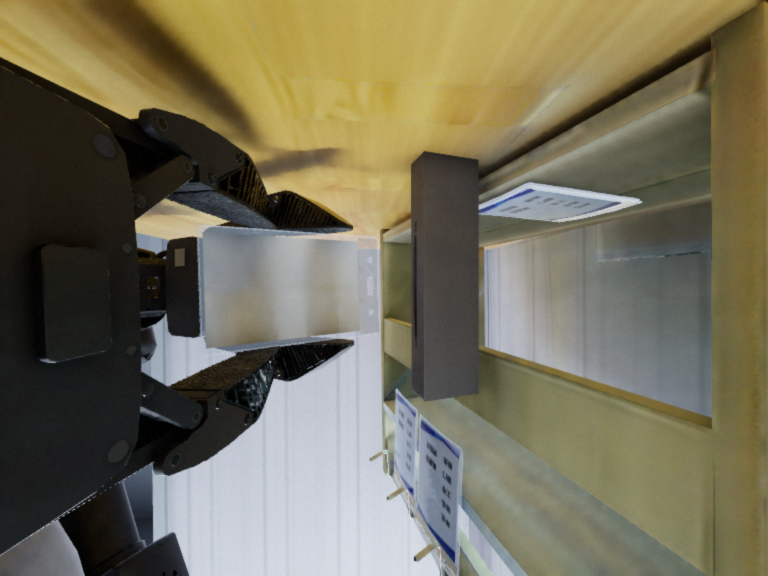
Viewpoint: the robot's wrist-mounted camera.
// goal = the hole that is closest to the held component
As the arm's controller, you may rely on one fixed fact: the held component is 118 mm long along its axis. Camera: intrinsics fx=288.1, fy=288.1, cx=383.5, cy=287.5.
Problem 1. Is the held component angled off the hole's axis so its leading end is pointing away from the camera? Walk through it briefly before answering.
If it were straight, the held component would be seen about 72° from end-on
It's seen about 60° from end-on
Its back end leans 72 - 60 = 12° towards the camera, so its leading end points away from the camera
Final answer: Yes
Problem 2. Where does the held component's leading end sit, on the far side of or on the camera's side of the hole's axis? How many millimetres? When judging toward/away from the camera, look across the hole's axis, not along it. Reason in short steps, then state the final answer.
Leading end at (378, 285), hole at (415, 284)
Gap along the axis ≈ 21.0 mm
Pushed straight in, it lands at (403, 285)
Its miss has a component of 11.3 px away from the camera
Scale that way ≈ 0.52 px/mm
Offset = 11.3 / 0.52 = 21.7 mm
Final answer: Far side, 21.7 mm
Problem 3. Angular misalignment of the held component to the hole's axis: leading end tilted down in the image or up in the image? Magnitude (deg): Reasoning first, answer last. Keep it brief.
Leading end at (378, 285)
50 mm back along its center line: (315, 287)
If it were straight, that would be at (312, 286)
The difference has a component of 1.4 px down in the image
At about 1.42 px/mm, that's 1.4 / 1.42 = 1.0 mm
Its back end leans asin(1.0 / 50) = 1° that way, so its leading end points up in the image
Final answer: Up, 1°
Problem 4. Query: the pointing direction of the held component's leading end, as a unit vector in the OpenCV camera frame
[0.86, -0.03, 0.51]
